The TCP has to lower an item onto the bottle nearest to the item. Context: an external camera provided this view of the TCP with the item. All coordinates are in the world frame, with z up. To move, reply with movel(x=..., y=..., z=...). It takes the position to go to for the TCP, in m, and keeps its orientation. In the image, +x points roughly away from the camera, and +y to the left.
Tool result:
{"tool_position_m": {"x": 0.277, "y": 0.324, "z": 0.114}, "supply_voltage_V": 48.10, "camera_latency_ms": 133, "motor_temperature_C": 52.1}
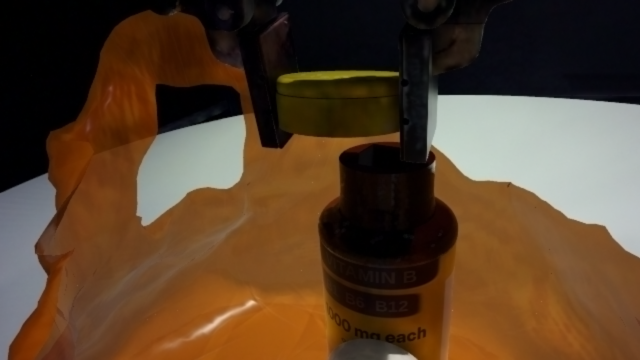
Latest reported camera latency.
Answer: 133 ms
